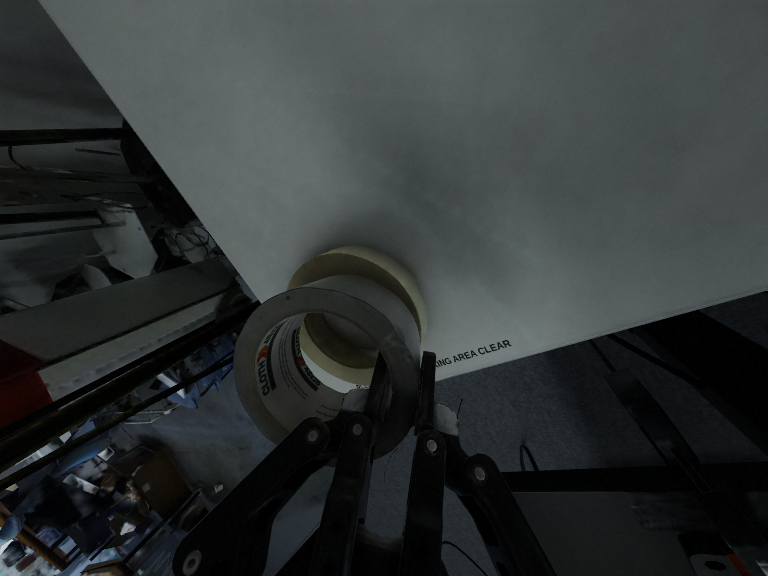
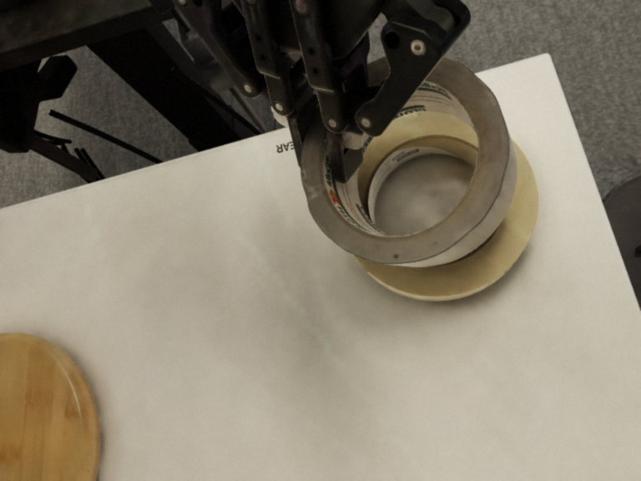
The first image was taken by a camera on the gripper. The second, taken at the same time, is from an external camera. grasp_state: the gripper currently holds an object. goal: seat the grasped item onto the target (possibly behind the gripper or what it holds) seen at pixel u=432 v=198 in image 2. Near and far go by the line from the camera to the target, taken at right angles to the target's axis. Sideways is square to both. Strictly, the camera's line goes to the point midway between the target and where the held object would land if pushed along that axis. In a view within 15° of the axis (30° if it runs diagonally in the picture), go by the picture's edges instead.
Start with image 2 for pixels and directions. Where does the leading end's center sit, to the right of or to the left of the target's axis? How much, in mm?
left, 6.0 mm
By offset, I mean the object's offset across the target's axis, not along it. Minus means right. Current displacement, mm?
6.0 mm
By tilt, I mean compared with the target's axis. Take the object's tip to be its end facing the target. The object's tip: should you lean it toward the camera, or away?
toward
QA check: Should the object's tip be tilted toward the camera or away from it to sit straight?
The tip should be tilted 7° toward the camera.
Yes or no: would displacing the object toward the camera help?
Yes
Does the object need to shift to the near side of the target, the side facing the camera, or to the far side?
near
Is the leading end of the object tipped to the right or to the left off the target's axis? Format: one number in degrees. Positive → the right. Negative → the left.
+13
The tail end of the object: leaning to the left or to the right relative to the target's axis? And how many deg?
left, 13°
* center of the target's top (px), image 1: [347, 326]
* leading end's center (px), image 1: [348, 345]
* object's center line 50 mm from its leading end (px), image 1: [319, 384]
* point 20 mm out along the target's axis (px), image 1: [334, 340]
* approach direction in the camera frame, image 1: [0.31, -0.36, 0.88]
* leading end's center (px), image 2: [420, 177]
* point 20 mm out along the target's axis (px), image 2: [432, 187]
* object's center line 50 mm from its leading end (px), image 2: [393, 156]
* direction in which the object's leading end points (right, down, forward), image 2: [0.44, 0.08, 0.90]
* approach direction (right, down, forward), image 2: [0.24, 0.23, 0.94]
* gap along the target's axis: 16.2 mm
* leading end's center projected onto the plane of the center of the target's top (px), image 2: [421, 186]
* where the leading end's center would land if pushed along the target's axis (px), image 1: [358, 333]
